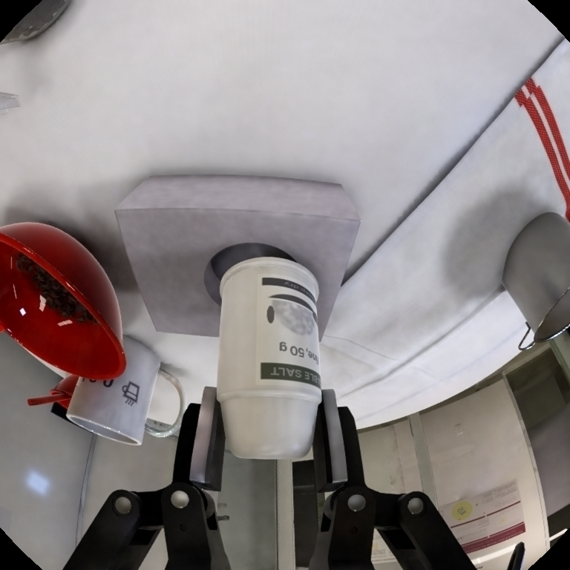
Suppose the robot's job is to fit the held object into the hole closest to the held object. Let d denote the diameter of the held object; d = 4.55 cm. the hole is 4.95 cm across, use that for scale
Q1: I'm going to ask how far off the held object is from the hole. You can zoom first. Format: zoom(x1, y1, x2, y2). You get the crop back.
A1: zoom(90, 170, 440, 520)
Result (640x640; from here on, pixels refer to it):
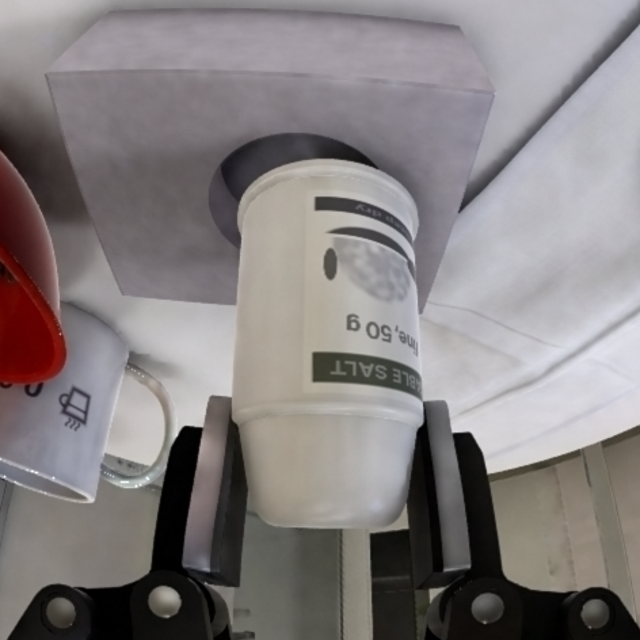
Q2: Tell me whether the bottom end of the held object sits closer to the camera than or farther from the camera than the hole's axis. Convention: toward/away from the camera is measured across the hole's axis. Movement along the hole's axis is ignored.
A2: closer
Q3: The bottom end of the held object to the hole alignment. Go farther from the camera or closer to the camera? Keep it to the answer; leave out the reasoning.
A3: farther
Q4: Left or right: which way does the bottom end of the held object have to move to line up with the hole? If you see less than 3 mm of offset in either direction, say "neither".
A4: left
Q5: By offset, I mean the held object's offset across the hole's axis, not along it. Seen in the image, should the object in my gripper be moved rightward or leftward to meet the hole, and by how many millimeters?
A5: Leftward, 7 mm
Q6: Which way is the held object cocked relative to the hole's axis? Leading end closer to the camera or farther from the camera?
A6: closer
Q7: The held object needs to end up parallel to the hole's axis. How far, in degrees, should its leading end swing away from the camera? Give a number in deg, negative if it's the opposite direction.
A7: 8
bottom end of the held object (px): [327, 221]
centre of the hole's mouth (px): [299, 210]
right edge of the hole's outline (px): [391, 215]
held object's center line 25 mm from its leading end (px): [325, 310]
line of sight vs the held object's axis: 53 degrees
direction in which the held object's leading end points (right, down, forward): [-0.01, -0.78, 0.63]
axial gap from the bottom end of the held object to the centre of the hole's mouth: 6 mm
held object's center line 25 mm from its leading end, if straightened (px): [325, 302]
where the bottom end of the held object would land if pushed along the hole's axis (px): [328, 204]
